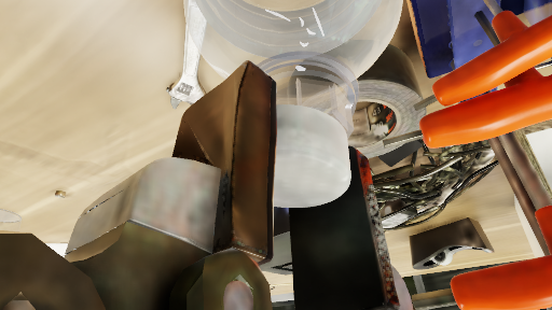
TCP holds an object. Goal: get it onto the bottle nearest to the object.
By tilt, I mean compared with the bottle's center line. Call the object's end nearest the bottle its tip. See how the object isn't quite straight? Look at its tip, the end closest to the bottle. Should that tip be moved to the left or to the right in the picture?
Left

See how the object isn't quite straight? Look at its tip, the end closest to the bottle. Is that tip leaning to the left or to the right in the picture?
Right

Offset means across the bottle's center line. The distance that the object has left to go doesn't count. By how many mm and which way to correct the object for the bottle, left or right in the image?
4.1 mm right

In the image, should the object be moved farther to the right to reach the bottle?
Yes
